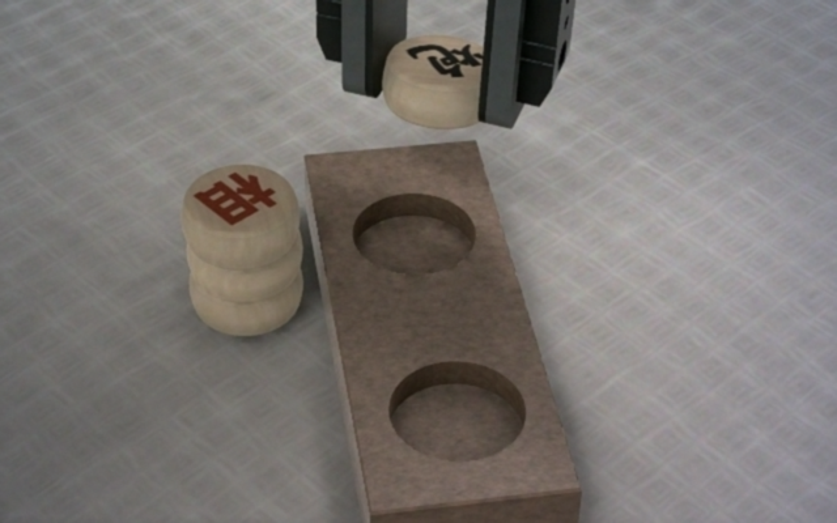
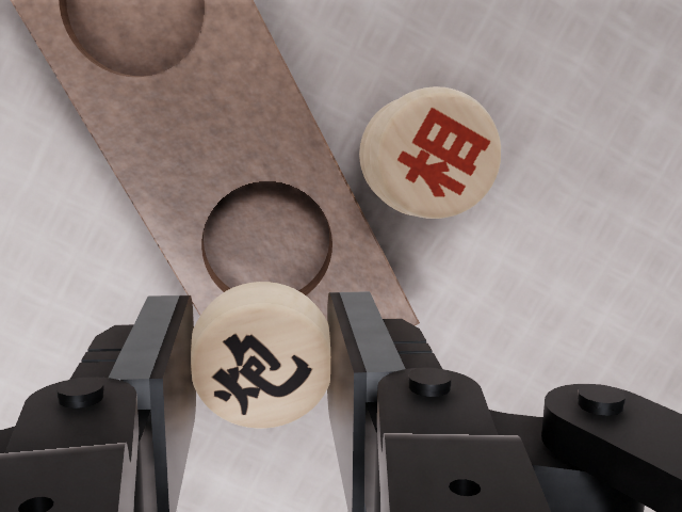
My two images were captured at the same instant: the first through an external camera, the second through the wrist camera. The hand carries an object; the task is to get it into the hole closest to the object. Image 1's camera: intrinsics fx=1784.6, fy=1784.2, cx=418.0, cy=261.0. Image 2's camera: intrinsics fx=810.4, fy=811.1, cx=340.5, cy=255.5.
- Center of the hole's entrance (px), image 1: [414, 232]
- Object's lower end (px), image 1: [438, 103]
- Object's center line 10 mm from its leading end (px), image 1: [442, 61]
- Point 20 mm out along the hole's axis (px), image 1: [415, 160]
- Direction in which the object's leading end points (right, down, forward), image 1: [-0.07, 0.82, 0.56]
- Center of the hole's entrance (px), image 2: [267, 246]
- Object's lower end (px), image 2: [262, 339]
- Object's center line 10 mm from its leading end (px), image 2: [262, 368]
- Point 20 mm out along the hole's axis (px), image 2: [269, 271]
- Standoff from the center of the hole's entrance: 28.1 mm
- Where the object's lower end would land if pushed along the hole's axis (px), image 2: [260, 293]
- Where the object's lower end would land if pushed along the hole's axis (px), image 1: [435, 206]
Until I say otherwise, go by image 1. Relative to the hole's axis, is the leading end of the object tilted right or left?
Left
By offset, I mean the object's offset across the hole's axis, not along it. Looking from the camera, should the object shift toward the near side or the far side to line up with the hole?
Near side
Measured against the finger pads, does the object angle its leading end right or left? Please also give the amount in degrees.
0 degrees
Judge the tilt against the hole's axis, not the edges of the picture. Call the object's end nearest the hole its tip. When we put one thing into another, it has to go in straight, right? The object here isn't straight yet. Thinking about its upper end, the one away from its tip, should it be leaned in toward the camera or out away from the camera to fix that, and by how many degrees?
In toward the camera, 7 degrees.
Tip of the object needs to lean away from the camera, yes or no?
Yes
